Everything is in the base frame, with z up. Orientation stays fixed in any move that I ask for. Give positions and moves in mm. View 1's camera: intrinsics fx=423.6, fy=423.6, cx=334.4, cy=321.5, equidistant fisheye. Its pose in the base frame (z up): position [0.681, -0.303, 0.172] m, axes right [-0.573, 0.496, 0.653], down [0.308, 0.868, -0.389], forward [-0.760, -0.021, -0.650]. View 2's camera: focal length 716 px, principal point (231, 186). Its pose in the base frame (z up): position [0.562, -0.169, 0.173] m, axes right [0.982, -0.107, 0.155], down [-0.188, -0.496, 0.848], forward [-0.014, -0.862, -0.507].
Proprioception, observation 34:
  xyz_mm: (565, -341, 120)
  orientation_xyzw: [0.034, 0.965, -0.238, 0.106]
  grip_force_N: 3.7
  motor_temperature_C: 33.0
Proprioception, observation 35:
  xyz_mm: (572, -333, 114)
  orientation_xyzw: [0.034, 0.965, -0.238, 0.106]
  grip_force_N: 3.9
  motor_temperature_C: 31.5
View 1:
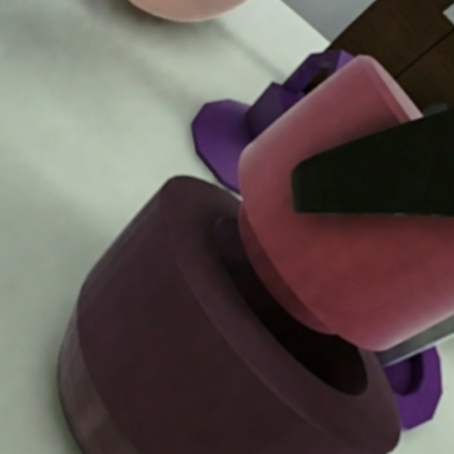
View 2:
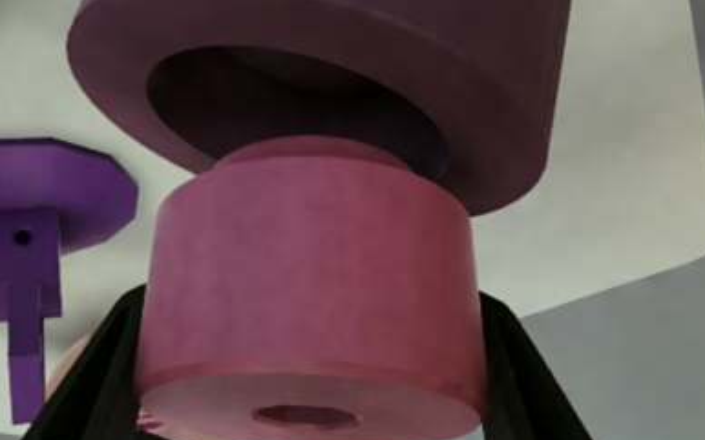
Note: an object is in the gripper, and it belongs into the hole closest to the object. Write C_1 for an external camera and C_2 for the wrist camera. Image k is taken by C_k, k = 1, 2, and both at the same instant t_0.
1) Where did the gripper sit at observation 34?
(565, -341, 120)
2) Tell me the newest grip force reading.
3.9 N
